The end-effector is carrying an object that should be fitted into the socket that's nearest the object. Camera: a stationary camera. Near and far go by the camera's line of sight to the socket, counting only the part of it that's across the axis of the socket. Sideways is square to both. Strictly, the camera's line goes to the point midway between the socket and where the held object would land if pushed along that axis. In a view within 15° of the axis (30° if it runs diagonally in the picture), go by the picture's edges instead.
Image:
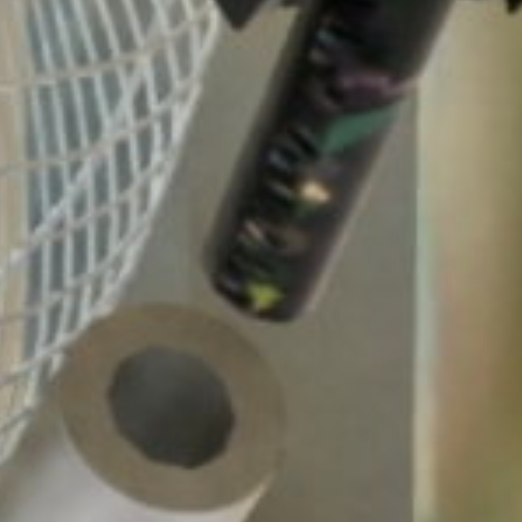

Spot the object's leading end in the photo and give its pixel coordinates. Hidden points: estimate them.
(260, 272)
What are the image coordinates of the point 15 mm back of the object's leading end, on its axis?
(309, 160)
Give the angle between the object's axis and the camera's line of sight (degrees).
38.7
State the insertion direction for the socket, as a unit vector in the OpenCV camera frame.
[-0.23, 0.43, 0.87]
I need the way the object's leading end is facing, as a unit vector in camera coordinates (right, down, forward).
[-0.19, 0.52, 0.83]
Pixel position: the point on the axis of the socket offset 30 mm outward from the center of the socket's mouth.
(279, 231)
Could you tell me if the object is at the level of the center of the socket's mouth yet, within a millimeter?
no
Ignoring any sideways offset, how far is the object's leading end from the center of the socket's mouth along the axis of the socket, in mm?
22.9 mm
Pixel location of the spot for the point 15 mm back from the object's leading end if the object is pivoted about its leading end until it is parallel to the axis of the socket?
(317, 177)
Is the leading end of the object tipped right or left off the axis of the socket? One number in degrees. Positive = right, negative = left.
4.7
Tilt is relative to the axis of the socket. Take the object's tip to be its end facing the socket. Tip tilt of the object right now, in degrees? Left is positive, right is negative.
-4.7°
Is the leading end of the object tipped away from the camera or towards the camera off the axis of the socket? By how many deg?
4.1° towards
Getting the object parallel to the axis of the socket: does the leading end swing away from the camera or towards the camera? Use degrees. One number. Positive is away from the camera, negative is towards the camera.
4.1
